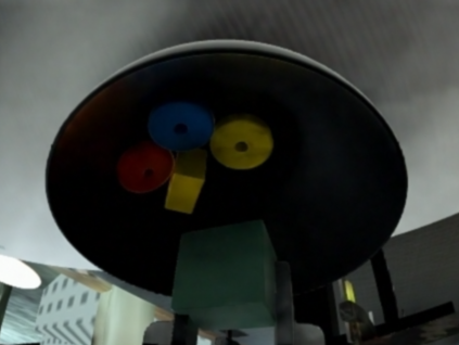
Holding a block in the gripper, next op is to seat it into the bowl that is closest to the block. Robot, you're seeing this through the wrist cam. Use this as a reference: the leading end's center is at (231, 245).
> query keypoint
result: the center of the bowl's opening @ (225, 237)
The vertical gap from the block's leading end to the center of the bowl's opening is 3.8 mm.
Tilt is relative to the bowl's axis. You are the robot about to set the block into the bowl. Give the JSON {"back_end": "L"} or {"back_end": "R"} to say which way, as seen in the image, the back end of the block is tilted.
{"back_end": "L"}

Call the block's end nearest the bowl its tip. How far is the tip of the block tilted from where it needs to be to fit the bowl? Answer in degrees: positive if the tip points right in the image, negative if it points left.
+2.0°

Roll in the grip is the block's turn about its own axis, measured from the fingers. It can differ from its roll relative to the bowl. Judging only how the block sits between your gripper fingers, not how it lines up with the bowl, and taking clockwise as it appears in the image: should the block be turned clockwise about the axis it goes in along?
Yes

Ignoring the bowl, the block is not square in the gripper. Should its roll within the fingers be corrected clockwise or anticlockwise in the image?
Clockwise

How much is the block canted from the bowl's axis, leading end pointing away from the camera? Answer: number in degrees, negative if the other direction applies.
0.1

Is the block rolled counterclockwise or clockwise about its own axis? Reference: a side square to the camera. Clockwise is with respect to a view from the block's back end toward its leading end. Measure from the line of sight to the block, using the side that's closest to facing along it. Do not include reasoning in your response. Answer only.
Counterclockwise

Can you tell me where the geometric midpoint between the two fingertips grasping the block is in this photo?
(235, 269)

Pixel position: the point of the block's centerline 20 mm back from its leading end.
(229, 284)

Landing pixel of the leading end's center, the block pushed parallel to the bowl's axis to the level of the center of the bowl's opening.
(231, 238)
